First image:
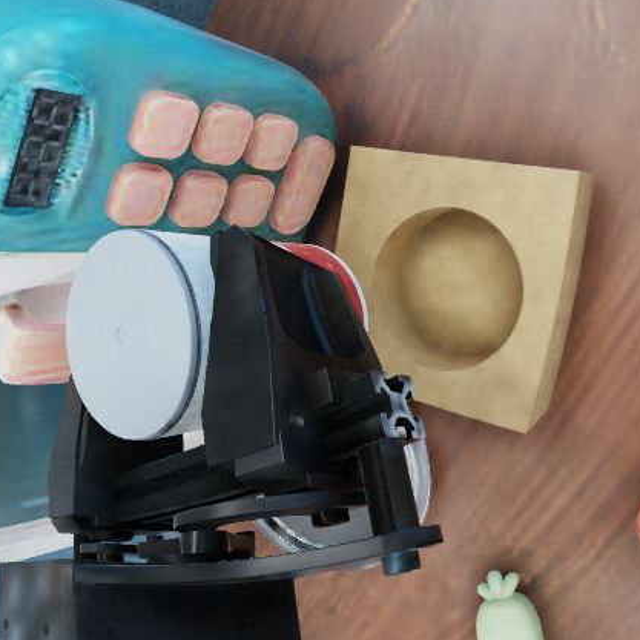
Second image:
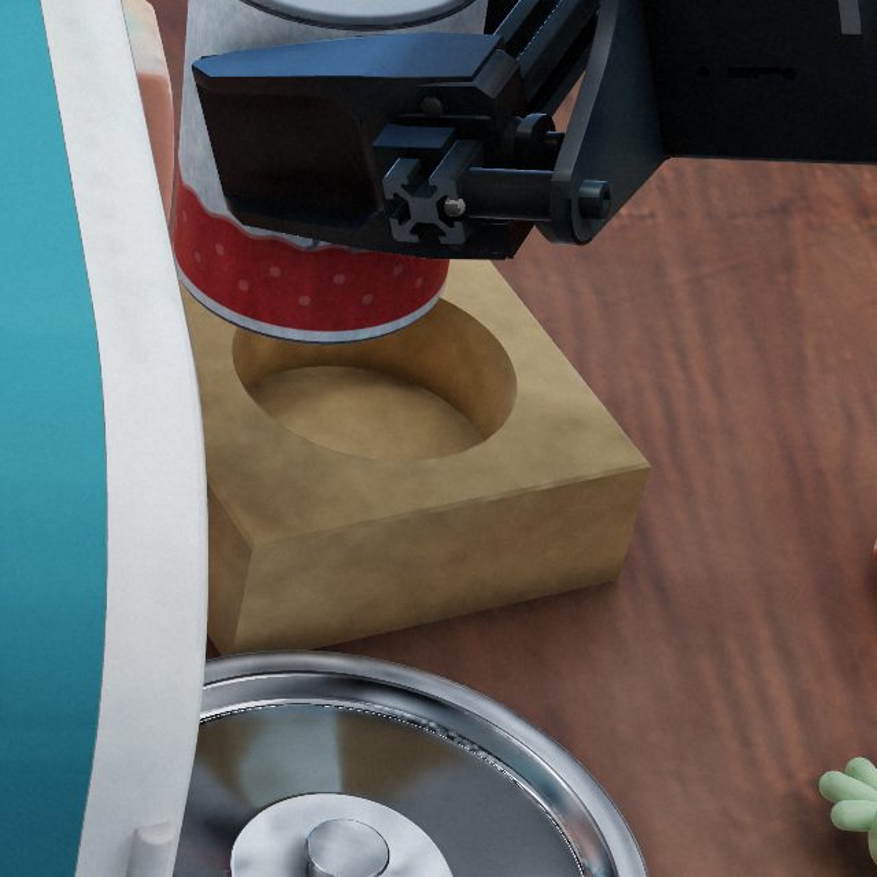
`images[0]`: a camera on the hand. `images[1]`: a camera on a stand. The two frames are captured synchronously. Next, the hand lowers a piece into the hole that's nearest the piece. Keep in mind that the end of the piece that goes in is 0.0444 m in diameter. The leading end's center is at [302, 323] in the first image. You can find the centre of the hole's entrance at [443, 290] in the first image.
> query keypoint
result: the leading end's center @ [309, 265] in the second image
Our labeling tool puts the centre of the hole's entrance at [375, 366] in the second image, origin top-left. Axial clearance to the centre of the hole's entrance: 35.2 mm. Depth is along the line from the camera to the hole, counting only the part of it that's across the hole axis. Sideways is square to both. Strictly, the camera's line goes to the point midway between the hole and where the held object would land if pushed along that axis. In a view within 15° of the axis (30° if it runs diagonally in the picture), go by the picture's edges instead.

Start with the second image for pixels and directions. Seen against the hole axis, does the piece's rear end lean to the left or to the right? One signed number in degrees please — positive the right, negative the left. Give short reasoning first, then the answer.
Leading end at [309, 265]
30 mm back along its center line: [326, 106]
If it were straight, that would be at [340, 111]
The difference has a component of 14.3 px to the left
At about 6.48 px/mm, that's 14.3 / 6.48 = 2.2 mm
Its rear end leans asin(2.2 / 30) = 4° that way, so its leading end points to the right
Answer: -4
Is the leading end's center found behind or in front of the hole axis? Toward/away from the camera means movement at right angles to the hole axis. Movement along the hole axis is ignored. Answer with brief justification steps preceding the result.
The second image: leading end at [309, 265], hole at [375, 366]
The first image: leading end at [302, 323], hole at [443, 290]
Let g be the gap along the axis, d the offset away from the second image's camera, and s the offset to the right in the second image
s ≈ -14.0 mm
In the second image it looks 13.5 mm out along the axis: 0.79 g + 0.61 d + 0.01 s = 13.5
In the first image it looks 39.0 mm out along the axis: 0.41 g - 0.8 d - 0.45 s = 39.0
Solving: g = 35.0 mm, d = -22.9 mm
Answer: In front
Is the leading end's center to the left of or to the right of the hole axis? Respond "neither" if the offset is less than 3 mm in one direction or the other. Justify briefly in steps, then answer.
Leading end at [309, 265], hole at [375, 366]
Gap along the axis ≈ 35.2 mm
Pushed straight in, it lands at [276, 432]
Its miss has a component of 82.9 px to the left
Scale that way ≈ 5.92 px/mm
Offset = 82.9 / 5.92 = 14.0 mm
Answer: Left
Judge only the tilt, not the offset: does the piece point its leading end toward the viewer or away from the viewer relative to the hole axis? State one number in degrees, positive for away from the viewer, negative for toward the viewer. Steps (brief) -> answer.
If it were straight, the piece would be seen about 54° from end-on
It's seen about 55° from end-on
Its rear end leans 55 - 54 = 1° away from the viewer, so its leading end points toward the viewer
Answer: -1
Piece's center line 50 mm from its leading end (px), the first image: [156, 333]
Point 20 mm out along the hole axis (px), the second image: [395, 274]
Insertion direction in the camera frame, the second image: [-0.18, 0.76, 0.63]
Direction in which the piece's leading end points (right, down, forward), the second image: [-0.11, 0.78, 0.61]
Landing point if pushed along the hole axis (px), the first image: [367, 308]
